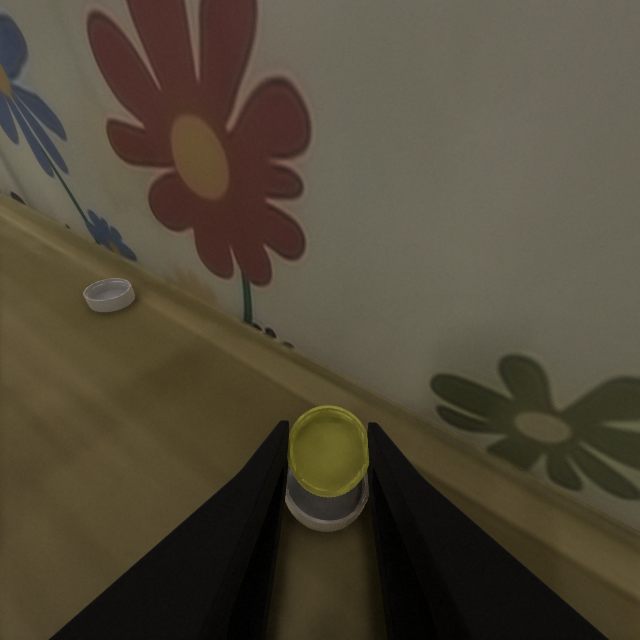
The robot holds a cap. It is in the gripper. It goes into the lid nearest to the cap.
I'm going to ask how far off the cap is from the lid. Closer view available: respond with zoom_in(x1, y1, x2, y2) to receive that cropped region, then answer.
zoom_in(210, 360, 440, 590)
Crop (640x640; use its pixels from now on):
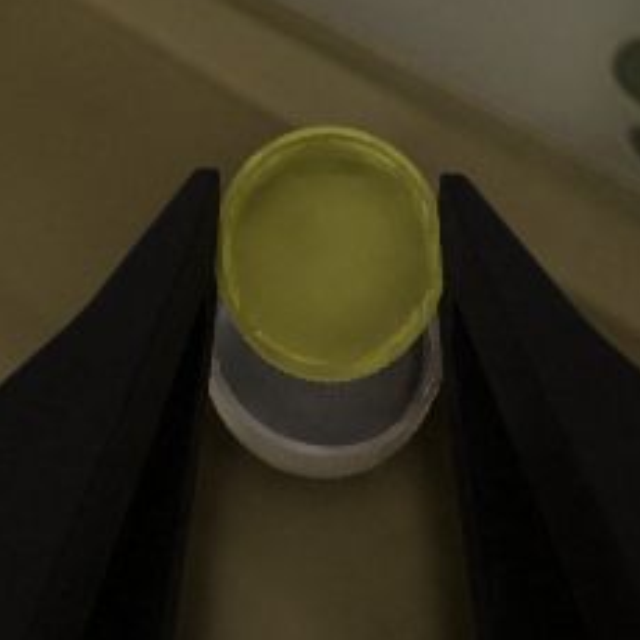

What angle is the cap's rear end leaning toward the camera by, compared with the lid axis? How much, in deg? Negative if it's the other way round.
16

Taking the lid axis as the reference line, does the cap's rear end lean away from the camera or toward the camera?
Toward

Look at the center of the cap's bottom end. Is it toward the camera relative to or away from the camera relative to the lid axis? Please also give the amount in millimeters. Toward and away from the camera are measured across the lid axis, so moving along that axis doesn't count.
Toward, 3.7 mm

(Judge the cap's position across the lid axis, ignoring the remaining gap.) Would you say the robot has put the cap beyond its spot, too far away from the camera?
No
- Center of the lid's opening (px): (325, 310)
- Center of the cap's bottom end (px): (328, 258)
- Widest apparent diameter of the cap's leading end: 234 px
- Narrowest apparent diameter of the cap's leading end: 215 px
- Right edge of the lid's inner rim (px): (443, 341)
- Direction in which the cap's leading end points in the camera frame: [0.00, 0.58, 0.82]
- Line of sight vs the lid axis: 24 degrees
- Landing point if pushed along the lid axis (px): (314, 332)
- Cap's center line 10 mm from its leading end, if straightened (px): (335, 221)
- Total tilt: 16 degrees
